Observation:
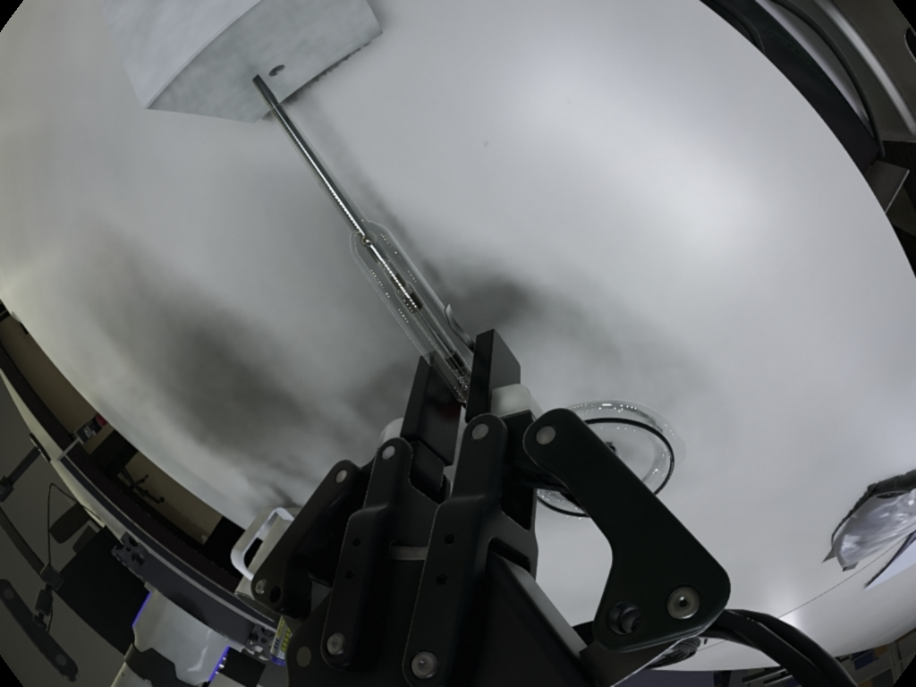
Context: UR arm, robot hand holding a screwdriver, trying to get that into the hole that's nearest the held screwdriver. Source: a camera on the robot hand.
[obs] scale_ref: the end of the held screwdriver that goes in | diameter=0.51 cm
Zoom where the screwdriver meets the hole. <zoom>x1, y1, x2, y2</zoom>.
<zoom>190, 40, 300, 150</zoom>
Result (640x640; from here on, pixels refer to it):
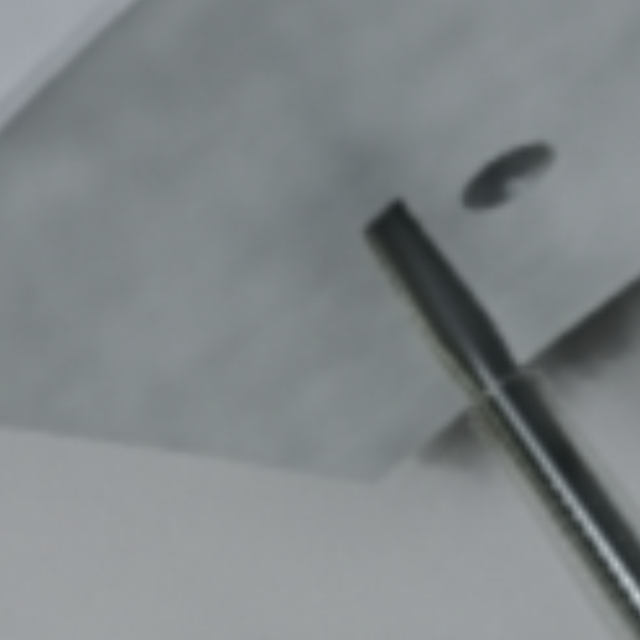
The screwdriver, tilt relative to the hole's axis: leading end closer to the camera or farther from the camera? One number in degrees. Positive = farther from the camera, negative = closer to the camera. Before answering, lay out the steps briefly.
Leading end at (380, 215)
20 mm back along its center line: (565, 483)
If it were straight, that would be at (545, 488)
The difference has a component of 8.0 px farther from the camera
At about 6.12 px/mm, that's 8.0 / 6.12 = 1.3 mm
Its tail end leans asin(1.3 / 20) = 4° that way, so its leading end points closer to the camera
So: -4
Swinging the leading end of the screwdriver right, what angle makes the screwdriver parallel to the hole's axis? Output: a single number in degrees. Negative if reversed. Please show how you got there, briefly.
Leading end at (380, 215)
20 mm back along its center line: (565, 483)
If it were straight, that would be at (545, 488)
The difference has a component of 19.0 px right
At about 19.58 px/mm, that's 19.0 / 19.58 = 1.0 mm
Its tail end leans asin(1.0 / 20) = 3° that way, so its leading end points left
So: 3
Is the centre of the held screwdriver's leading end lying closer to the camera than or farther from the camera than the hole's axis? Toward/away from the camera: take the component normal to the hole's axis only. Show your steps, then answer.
Leading end at (380, 215), hole at (508, 177)
Gap along the axis ≈ 0.7 mm
Pushed straight in, it lands at (375, 207)
Its miss has a component of 45.4 px closer to the camera
Scale that way ≈ 7.73 px/mm
Offset = 45.4 / 7.73 = 5.9 mm
So: Closer
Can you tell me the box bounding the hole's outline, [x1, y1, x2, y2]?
[461, 143, 555, 210]
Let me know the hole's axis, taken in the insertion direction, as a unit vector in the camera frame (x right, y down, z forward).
[-0.49, -0.79, -0.37]
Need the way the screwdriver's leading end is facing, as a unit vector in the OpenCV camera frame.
[-0.51, -0.74, -0.43]
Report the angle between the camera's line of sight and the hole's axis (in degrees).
63
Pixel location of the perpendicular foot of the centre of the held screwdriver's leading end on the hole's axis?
(513, 185)
